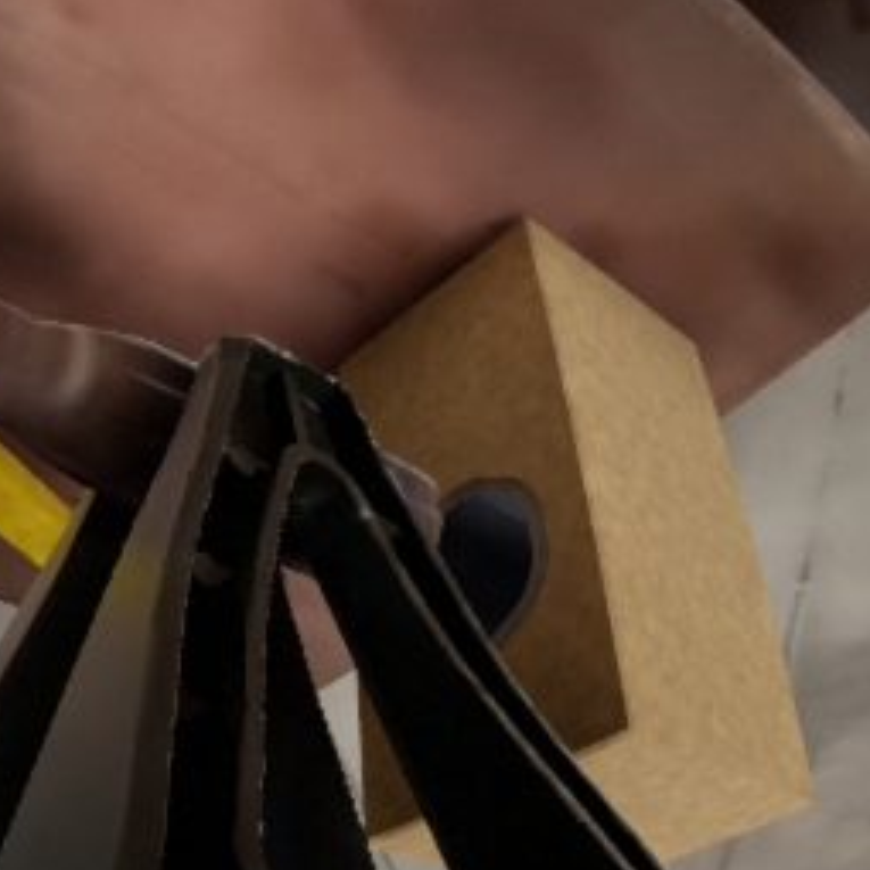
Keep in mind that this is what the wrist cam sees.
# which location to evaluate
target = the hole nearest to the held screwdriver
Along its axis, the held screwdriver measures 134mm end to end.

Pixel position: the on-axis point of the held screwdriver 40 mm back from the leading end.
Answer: (73, 396)
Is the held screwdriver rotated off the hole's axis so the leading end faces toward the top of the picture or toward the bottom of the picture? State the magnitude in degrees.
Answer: Up, 1 degree
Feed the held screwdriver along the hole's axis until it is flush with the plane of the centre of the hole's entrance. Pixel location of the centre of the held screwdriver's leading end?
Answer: (502, 586)
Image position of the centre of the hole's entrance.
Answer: (467, 573)
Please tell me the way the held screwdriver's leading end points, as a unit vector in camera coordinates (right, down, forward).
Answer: [0.80, 0.34, 0.50]
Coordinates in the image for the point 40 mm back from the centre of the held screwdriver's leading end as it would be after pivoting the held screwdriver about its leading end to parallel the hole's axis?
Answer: (74, 384)
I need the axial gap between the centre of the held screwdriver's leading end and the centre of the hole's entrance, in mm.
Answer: 15 mm
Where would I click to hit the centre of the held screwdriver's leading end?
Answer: (407, 541)
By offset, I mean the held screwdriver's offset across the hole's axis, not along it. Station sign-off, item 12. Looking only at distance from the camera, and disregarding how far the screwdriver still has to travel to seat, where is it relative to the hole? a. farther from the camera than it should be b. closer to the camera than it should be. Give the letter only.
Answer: b
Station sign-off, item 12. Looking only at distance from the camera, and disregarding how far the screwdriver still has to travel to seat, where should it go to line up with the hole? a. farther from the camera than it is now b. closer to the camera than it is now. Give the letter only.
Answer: a
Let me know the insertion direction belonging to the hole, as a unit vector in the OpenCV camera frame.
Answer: [0.80, 0.37, 0.48]
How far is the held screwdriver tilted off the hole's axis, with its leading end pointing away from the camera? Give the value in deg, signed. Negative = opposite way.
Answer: 1
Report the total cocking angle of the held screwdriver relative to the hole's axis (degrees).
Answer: 2 degrees
